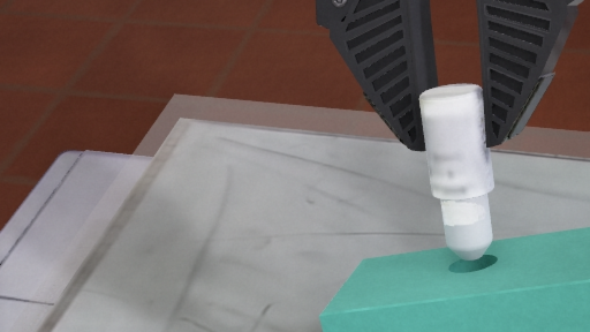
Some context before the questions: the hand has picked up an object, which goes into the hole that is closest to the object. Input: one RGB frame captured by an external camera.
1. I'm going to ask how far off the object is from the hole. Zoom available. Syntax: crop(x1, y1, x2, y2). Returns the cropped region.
crop(330, 72, 590, 332)
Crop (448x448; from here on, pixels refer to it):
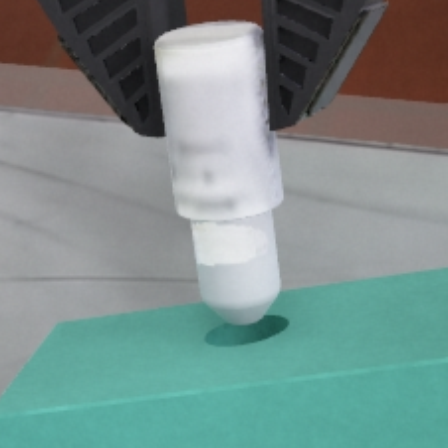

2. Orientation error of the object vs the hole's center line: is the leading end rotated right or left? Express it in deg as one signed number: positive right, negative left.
-5

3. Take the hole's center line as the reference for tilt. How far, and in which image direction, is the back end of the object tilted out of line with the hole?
5° to the right
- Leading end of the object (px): [244, 319]
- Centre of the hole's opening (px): [246, 330]
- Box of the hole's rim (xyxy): [204, 315, 289, 346]
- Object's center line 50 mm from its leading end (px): [209, 43]
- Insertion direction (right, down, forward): [0.24, 0.95, 0.20]
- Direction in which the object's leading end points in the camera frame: [0.16, 0.95, 0.26]
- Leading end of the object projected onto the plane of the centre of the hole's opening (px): [246, 329]
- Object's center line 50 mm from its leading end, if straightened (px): [181, 46]
